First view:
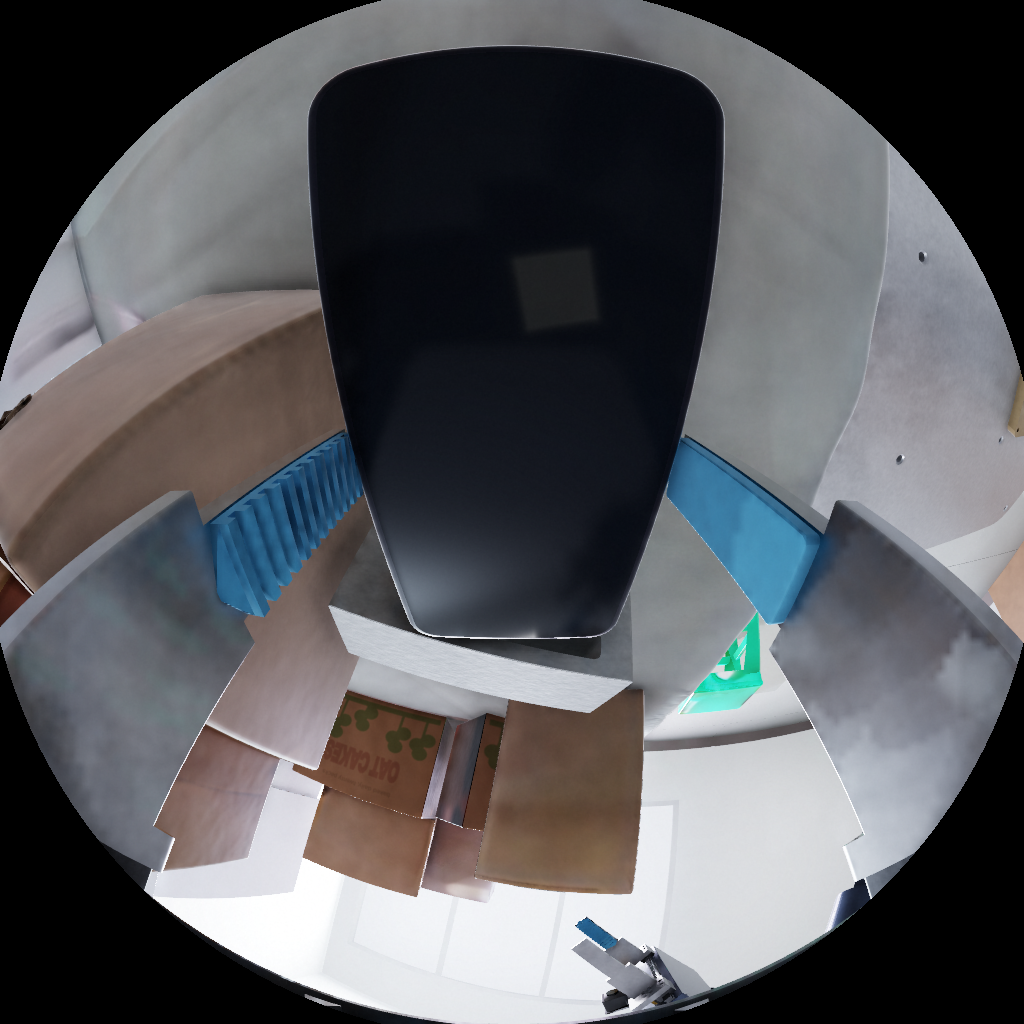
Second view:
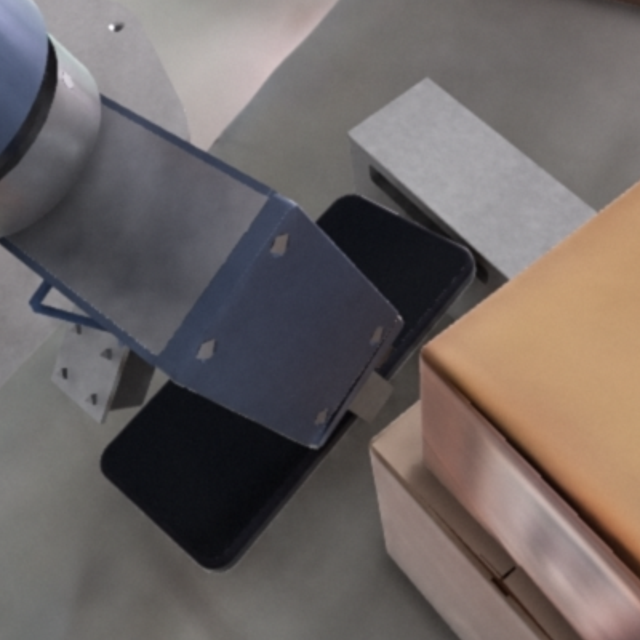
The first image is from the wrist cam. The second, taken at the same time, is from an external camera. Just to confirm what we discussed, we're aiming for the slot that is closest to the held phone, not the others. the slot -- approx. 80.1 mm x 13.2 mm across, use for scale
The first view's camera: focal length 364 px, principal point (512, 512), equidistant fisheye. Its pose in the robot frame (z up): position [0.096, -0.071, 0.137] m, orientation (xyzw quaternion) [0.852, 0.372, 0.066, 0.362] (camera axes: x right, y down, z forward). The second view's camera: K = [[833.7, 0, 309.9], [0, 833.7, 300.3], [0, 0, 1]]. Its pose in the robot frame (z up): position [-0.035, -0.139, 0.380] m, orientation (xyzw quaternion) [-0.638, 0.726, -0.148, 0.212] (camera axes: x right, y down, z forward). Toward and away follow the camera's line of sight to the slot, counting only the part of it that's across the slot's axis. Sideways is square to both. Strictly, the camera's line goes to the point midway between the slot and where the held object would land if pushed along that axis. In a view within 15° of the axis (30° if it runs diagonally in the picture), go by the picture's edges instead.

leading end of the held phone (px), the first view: (513, 629)
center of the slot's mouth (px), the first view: (510, 627)
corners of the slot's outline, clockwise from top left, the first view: (421, 589), (601, 633), (600, 660), (411, 615)
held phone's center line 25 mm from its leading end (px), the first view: (513, 591)
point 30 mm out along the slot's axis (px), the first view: (526, 588)
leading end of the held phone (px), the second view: (412, 225)
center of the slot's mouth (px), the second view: (425, 222)
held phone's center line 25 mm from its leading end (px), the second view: (377, 264)
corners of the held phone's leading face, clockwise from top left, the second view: (353, 189), (474, 250), (476, 263), (357, 202)
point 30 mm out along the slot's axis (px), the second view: (375, 260)
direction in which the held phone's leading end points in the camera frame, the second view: [0.64, -0.71, 0.28]
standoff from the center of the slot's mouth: 7 mm
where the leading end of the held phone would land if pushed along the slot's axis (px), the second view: (425, 215)
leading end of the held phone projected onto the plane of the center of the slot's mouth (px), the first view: (509, 638)
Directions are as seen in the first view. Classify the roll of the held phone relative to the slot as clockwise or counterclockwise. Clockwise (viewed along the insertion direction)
counterclockwise
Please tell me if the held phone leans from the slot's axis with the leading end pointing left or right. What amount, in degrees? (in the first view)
12° right
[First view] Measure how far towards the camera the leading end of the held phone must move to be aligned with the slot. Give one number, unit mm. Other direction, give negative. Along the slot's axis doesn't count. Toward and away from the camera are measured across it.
-5
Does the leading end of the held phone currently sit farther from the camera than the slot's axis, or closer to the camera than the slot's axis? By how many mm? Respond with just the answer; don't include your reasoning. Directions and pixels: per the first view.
5 mm closer
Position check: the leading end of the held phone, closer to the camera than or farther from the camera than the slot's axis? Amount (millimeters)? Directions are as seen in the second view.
4 mm closer
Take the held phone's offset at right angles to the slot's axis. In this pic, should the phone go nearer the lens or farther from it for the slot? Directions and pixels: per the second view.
Farther
